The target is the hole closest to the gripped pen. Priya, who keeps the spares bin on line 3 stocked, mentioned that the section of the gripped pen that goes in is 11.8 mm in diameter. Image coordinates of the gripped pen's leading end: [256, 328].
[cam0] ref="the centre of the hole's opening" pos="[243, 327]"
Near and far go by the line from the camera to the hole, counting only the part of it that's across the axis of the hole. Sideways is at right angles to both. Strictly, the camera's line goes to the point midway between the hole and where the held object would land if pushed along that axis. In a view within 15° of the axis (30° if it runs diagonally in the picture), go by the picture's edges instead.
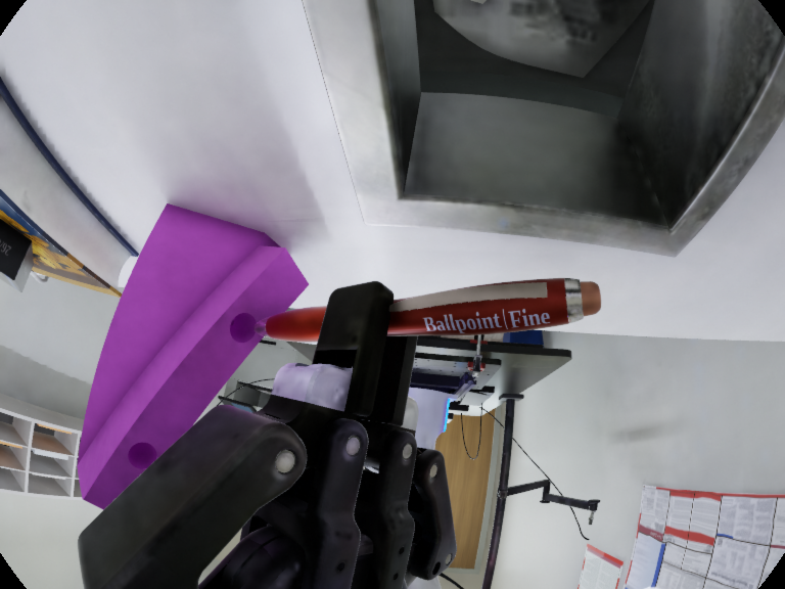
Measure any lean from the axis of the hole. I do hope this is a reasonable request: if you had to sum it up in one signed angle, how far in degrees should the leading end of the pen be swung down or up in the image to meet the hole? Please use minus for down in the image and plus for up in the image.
+14.3°
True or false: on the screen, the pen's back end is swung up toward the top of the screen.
True
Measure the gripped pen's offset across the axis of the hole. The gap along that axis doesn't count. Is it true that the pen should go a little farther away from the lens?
No
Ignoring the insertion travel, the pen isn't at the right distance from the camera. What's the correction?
Bring it closer to the camera.
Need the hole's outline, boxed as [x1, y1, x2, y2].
[229, 312, 256, 342]
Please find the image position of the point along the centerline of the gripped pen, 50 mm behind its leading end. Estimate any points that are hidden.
[331, 323]
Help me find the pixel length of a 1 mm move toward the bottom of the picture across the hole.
2.2
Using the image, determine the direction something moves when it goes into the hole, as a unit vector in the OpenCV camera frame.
[-0.80, -0.15, 0.59]
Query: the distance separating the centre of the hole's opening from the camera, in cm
15.3 cm
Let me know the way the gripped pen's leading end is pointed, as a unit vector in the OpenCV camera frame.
[-0.82, 0.11, 0.56]
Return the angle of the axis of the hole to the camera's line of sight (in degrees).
30.7°
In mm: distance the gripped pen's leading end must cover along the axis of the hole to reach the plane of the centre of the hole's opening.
1.7 mm
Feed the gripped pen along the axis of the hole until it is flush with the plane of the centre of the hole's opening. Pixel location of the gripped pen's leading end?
[254, 327]
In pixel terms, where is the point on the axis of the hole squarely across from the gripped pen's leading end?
[245, 328]
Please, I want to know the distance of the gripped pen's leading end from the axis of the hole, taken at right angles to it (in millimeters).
6.1 mm
